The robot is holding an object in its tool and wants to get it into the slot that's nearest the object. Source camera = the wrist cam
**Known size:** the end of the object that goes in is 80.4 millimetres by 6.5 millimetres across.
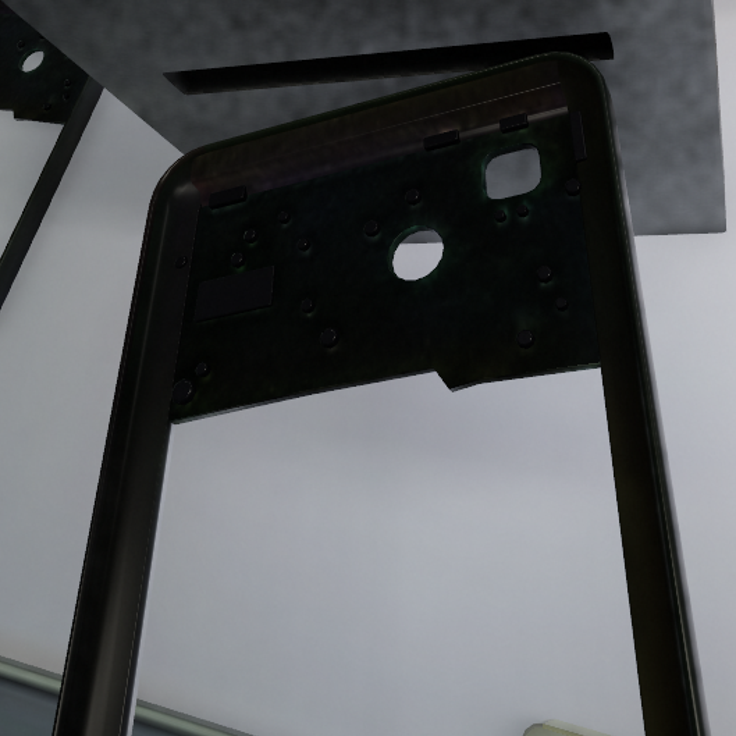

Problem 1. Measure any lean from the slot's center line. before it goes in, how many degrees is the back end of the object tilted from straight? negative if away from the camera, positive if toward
+7°
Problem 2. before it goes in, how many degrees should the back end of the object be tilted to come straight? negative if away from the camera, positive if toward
-7°
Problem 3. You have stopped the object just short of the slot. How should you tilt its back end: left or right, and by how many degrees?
Left, 6°
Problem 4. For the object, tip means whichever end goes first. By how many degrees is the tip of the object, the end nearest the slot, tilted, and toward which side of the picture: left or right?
6° to the left
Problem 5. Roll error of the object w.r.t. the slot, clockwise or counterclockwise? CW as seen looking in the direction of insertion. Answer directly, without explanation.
Counterclockwise
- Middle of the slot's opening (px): (378, 66)
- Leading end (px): (371, 110)
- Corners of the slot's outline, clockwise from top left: (160, 72), (609, 31), (615, 59), (184, 95)
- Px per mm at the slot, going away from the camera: 3.2
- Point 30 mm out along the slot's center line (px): (351, 224)
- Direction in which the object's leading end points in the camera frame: [-0.07, -0.85, 0.52]
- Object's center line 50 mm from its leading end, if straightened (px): (321, 409)
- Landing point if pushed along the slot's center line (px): (378, 66)
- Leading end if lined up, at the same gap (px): (370, 111)
